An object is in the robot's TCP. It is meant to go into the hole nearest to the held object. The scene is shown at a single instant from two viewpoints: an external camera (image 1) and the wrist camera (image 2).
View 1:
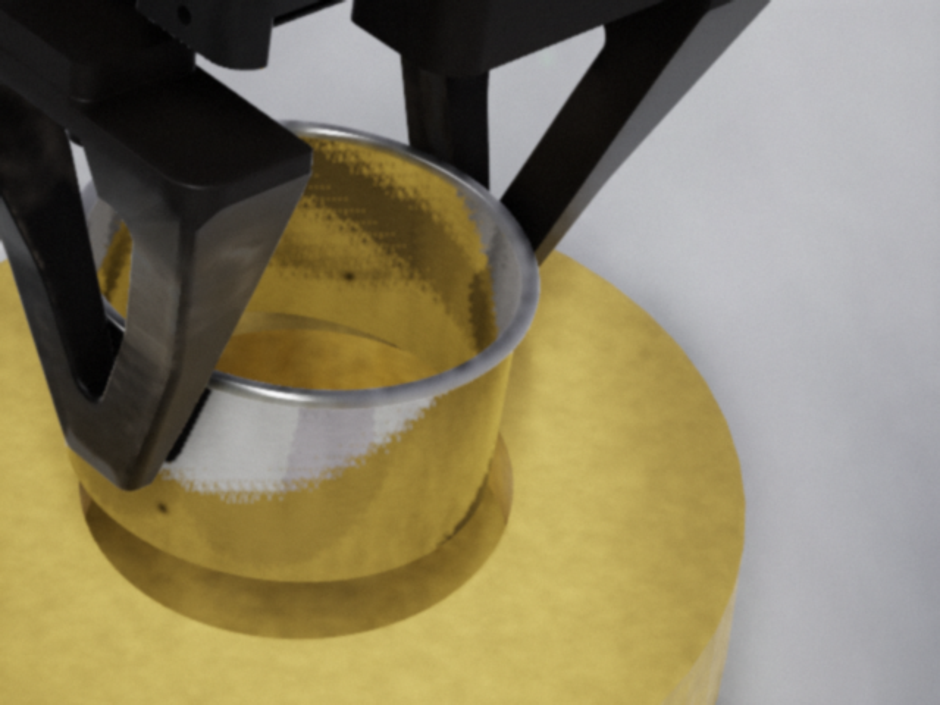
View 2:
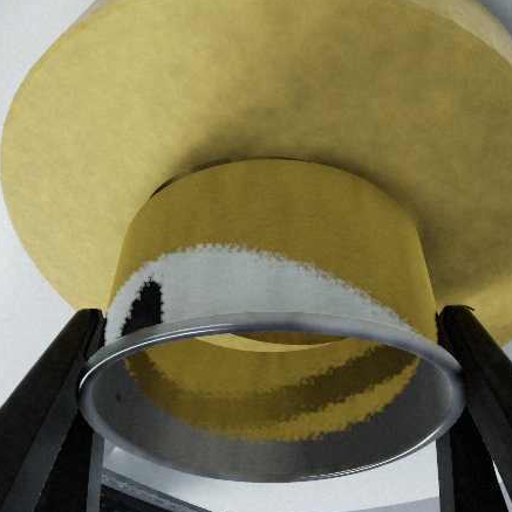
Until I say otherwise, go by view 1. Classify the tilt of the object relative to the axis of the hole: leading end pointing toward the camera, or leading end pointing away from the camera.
toward
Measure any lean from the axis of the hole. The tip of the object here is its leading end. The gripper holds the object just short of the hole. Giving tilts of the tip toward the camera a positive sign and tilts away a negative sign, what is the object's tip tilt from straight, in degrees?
+5.9°
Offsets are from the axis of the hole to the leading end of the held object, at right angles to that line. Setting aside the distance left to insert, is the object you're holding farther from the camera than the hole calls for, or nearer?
Farther
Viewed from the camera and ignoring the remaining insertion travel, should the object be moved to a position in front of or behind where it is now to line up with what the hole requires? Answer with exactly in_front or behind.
in_front
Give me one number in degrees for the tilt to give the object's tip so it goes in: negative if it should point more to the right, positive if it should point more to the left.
-5.5°
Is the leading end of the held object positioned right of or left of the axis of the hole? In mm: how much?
left, 2.9 mm
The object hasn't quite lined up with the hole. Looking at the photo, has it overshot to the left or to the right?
It has overshot to the left.
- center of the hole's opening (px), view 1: [297, 477]
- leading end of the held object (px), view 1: [278, 439]
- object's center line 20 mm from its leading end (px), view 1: [293, 335]
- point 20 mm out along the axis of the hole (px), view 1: [299, 382]
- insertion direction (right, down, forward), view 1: [-0.05, 0.73, 0.68]
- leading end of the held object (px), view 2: [271, 276]
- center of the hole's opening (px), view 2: [275, 268]
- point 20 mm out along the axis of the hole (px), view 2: [262, 342]
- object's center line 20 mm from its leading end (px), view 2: [271, 355]
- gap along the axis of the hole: 5.4 mm
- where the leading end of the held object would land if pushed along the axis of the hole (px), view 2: [274, 257]
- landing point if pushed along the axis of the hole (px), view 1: [278, 464]
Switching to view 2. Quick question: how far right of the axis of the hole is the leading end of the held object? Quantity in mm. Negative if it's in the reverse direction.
-0.7
